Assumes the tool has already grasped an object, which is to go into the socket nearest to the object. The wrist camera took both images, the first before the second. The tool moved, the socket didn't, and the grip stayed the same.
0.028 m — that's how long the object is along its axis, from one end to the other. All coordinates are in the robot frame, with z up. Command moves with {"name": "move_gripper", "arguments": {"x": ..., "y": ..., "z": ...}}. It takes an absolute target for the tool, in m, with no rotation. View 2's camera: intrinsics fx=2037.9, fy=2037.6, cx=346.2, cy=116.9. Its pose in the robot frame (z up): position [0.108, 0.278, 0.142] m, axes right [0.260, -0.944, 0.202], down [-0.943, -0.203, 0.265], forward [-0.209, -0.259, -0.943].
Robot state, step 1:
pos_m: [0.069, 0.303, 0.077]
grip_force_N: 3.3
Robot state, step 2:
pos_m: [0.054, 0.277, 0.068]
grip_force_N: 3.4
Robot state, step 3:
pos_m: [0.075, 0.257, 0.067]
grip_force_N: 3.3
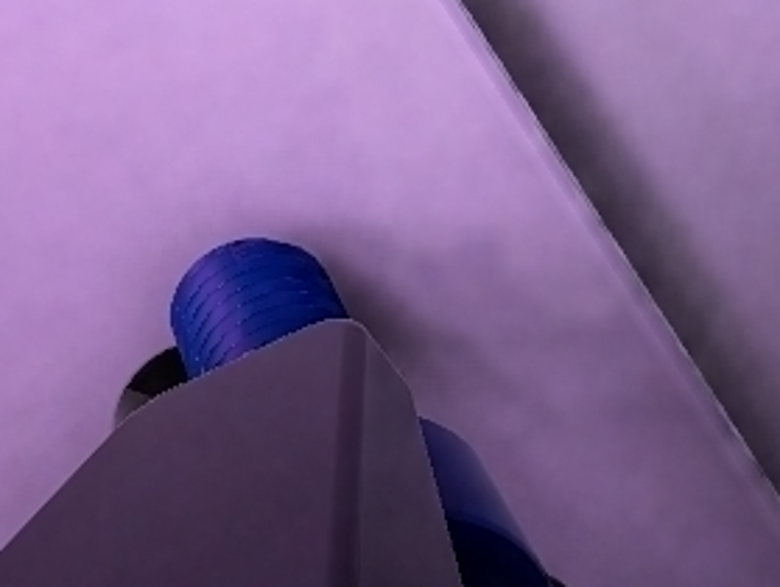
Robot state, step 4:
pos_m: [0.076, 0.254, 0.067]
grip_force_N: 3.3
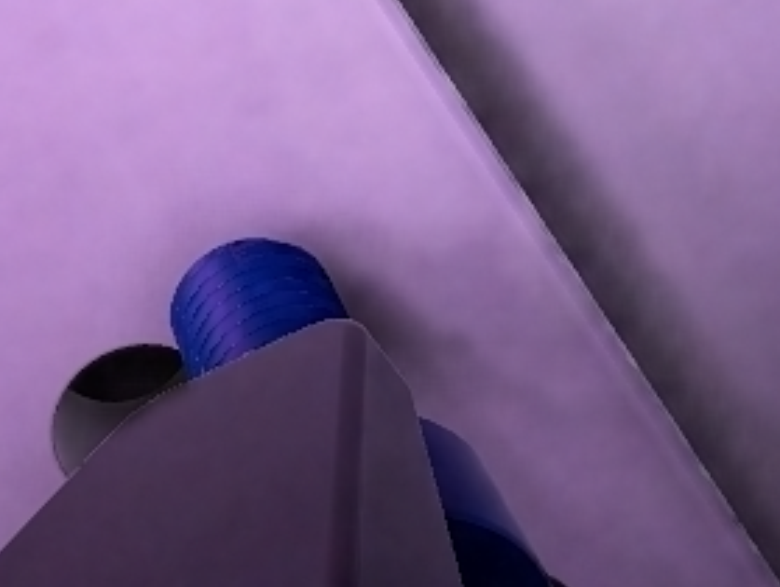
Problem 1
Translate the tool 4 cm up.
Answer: {"name": "move_gripper", "arguments": {"x": 0.076, "y": 0.254, "z": 0.107}}
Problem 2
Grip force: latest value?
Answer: 3.3 N
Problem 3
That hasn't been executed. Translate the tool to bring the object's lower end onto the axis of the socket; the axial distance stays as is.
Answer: {"name": "move_gripper", "arguments": {"x": 0.068, "y": 0.257, "z": 0.067}}
